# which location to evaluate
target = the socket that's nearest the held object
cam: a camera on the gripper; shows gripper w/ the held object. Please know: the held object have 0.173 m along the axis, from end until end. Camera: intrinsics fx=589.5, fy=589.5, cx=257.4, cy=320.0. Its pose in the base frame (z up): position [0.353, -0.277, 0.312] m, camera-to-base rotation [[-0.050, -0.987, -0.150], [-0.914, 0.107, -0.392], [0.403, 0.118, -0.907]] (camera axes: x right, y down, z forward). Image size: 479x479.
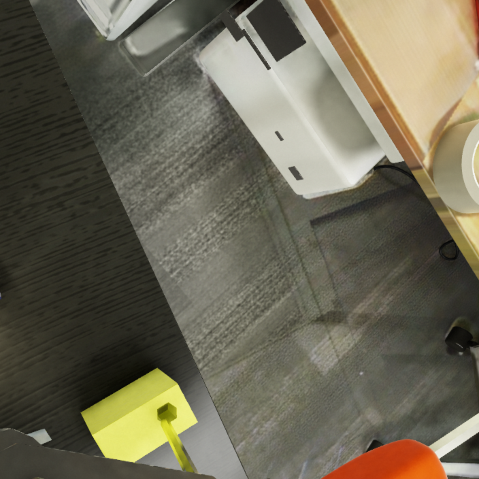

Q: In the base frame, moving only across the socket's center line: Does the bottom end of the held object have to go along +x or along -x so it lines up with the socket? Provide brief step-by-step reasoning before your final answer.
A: Move right ≈ 1.5 mm, along [-0.06, -1.00, 0.00]
Move toward the bottom of the picture ≈ -3.9 mm, along [-1.00, 0.06, 0.00]
x: 1.5 × -0.06 + -3.9 × -1.0 = 3.8 mm
Final answer: +x
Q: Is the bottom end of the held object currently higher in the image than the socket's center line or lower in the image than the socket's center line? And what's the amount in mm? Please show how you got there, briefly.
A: Leading end at (164, 422), socket at (167, 413)
Gap along the axis ≈ 0.8 mm
Pushed straight in, it lands at (164, 421)
Its miss has a component of 7.9 px toward the bottom of the picture
Scale that way ≈ 2.0 px/mm
Offset = 7.9 / 2.0 = 4.0 mm
Final answer: lower, 4.0 mm
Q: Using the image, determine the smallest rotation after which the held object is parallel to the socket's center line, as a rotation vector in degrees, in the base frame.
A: [6, -6, 0]
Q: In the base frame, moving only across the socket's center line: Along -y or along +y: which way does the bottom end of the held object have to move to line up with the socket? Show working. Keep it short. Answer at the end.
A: Move right ≈ 1.5 mm, along [-0.06, -1.00, 0.00]
Move toward the bottom of the picture ≈ -3.9 mm, along [-1.00, 0.06, 0.00]
y: 1.5 × -1.0 + -3.9 × 0.06 = -1.7 mm
Final answer: -y
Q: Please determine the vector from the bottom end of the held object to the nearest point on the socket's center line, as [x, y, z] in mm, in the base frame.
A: [3.9, -1.7, 0.0]
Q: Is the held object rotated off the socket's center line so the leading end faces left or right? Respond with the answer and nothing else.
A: right
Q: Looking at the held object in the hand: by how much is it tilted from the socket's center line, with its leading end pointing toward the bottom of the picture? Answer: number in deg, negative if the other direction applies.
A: 5
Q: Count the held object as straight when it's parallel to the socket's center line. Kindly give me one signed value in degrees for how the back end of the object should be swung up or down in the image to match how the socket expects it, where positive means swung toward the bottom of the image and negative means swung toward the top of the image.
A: +5°
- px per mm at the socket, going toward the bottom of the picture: 2.0
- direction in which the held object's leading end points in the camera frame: [-0.31, -0.03, 0.95]
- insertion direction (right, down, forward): [-0.40, -0.12, 0.91]
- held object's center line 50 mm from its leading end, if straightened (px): (196, 455)
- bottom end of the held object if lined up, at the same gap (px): (167, 414)
